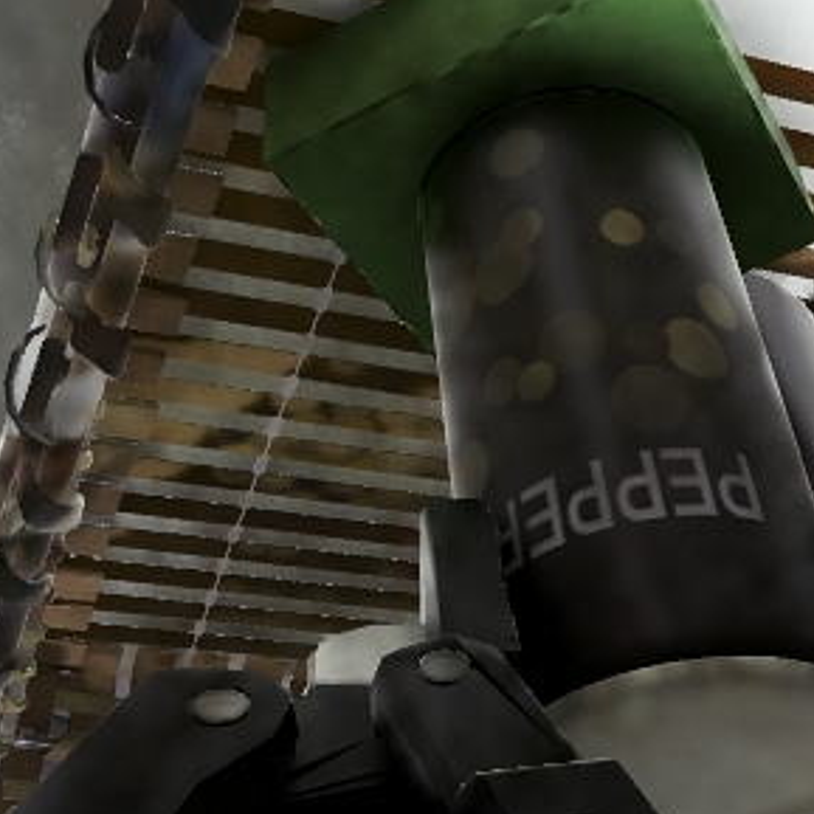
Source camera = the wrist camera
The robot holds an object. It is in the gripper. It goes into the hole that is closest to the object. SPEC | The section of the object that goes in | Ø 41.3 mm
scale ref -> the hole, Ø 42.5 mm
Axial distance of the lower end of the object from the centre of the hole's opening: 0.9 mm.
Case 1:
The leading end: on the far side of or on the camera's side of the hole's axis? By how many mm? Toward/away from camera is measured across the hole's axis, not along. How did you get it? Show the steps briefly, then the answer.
Leading end at (560, 195), hole at (561, 201)
Gap along the axis ≈ 0.9 mm
Pushed straight in, it lands at (559, 191)
Its miss has a component of 10.3 px towards the camera
Scale that way ≈ 5.11 px/mm
Offset = 10.3 / 5.11 = 2.0 mm
=> Camera's side, 2.0 mm

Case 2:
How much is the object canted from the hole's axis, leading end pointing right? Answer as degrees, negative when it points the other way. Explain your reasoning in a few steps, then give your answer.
Leading end at (560, 195)
50 mm back along its center line: (624, 467)
If it were straight, that would be at (616, 464)
The difference has a component of 7.2 px right
At about 8.35 px/mm, that's 7.2 / 8.35 = 0.9 mm
Its tail end leans asin(0.9 / 50) = 1° that way, so its leading end points left
=> -1

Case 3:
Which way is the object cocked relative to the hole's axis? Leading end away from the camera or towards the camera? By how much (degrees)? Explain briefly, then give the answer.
Leading end at (560, 195)
50 mm back along its center line: (624, 467)
If it were straight, that would be at (616, 464)
The difference has a component of 4.8 px away from the camera
At about 5.1 px/mm, that's 4.8 / 5.1 = 0.9 mm
Its tail end leans asin(0.9 / 50) = 1° that way, so its leading end points towards the camera
=> Towards, 1 degree
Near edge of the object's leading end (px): (538, 87)
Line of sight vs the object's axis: 43 degrees
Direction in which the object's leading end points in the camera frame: [-0.07, -0.71, 0.71]
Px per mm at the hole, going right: 6.9
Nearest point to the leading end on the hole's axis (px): (562, 205)
